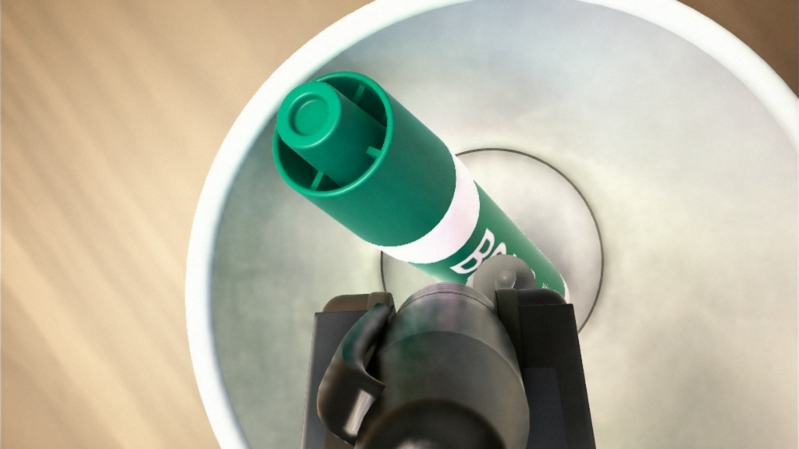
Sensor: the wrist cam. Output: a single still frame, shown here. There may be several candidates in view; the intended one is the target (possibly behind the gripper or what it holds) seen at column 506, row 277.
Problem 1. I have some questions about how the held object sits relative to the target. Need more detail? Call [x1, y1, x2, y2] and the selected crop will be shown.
[340, 190, 560, 410]
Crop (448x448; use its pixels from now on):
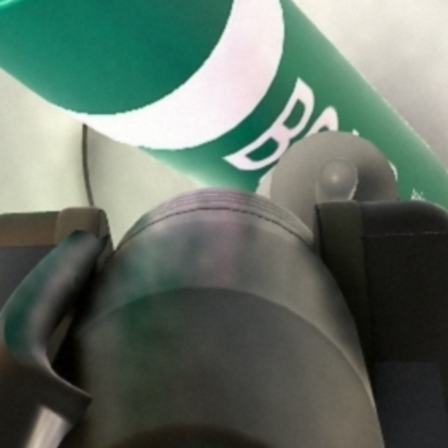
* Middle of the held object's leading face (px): (219,303)
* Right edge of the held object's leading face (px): (337,305)
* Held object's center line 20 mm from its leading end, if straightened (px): (205,383)
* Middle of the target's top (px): (338,178)
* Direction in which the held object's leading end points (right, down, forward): [0.08, 0.01, 1.00]
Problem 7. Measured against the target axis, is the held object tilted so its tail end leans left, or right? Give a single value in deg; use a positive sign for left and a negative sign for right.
-0.7
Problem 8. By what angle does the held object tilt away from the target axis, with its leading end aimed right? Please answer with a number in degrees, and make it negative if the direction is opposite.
-0.7
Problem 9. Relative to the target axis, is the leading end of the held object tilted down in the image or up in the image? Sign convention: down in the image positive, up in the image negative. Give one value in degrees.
1.9
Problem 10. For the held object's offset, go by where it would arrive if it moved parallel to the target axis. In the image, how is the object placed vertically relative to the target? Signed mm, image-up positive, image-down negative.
-5 mm
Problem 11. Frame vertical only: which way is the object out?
Toward the bottom
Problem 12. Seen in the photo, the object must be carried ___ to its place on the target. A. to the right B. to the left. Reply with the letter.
A
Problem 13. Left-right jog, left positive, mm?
-7 mm
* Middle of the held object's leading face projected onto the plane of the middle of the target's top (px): (229,248)
